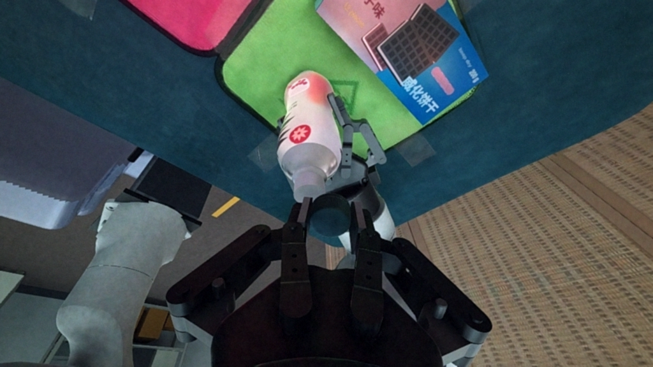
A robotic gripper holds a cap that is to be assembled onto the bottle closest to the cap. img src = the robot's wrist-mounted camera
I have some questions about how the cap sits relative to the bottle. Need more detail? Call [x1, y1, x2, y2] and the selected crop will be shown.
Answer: [260, 120, 400, 260]
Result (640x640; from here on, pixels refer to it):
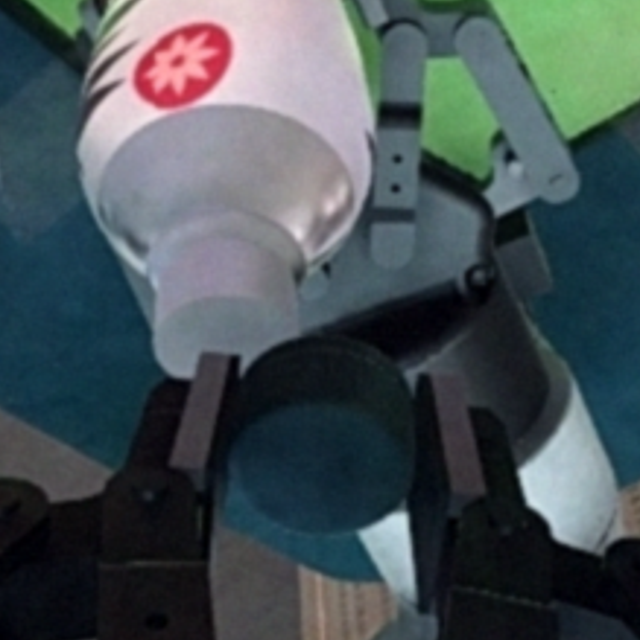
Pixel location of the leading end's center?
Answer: [324, 406]
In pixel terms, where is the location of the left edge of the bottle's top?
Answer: [153, 349]
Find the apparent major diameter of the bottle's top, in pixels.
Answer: 145
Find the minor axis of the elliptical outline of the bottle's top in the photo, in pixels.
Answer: 95
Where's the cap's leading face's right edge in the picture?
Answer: [414, 407]
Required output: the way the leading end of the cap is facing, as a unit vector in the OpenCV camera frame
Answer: [0.04, -0.54, 0.84]
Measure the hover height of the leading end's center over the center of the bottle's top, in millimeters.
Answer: 14.1
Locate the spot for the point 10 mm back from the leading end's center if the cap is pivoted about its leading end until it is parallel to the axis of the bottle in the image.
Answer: [327, 452]
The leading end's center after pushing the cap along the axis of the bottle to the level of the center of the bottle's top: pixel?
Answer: [319, 346]
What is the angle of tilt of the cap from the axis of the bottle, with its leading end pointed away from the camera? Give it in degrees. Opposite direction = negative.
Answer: +13.7
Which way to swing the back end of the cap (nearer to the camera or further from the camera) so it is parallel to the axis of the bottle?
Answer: further
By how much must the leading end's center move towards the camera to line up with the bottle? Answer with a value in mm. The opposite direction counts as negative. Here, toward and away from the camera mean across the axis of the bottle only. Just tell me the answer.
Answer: +1.0
